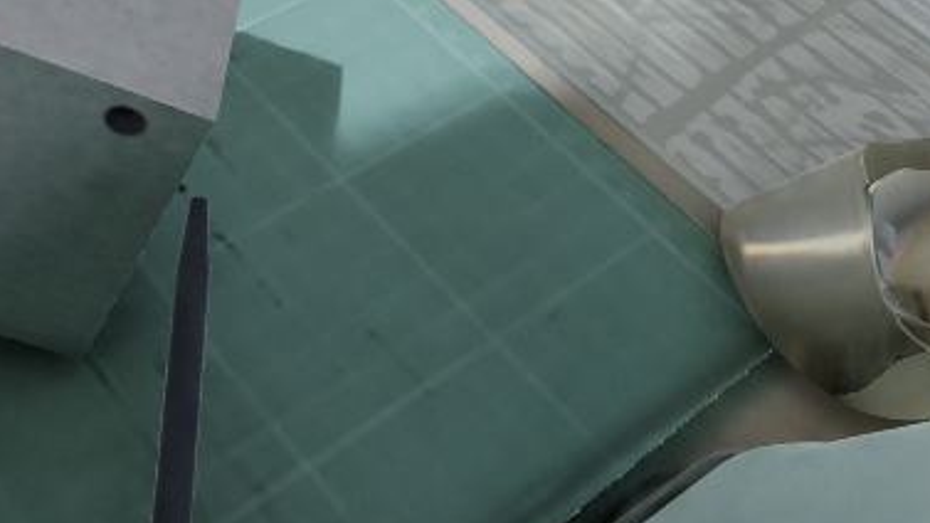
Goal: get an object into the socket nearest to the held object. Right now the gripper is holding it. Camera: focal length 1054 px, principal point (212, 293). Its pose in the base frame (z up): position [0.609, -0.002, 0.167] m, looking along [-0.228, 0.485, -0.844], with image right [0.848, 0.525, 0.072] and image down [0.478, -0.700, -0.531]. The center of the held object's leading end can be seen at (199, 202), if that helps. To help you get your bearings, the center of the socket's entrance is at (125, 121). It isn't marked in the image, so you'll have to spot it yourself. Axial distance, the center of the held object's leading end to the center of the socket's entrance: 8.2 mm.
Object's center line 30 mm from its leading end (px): (182, 397)
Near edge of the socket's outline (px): (127, 107)
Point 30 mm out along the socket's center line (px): (77, 300)
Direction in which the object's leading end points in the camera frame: [0.06, -0.85, 0.52]
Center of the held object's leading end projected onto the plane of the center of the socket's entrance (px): (208, 157)
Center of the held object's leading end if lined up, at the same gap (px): (113, 166)
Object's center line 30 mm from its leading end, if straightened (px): (160, 392)

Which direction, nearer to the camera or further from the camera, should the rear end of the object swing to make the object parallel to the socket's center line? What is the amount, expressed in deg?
Nearer, 1°

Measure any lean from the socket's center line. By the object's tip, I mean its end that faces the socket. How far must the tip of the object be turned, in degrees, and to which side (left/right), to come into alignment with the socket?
5 degrees, right

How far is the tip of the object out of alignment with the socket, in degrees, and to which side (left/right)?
5 degrees, left

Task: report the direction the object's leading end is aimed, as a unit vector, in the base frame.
[-0.47, 0.88, 0.02]

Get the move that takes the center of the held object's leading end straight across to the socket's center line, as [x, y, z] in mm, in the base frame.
[-11.1, -4.7, 4.8]

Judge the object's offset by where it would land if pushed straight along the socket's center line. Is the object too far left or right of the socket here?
right

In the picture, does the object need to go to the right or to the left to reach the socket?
It needs to go to the left.

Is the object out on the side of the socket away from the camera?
Yes

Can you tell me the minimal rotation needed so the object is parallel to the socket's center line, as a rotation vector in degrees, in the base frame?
[-1, -1, -5]
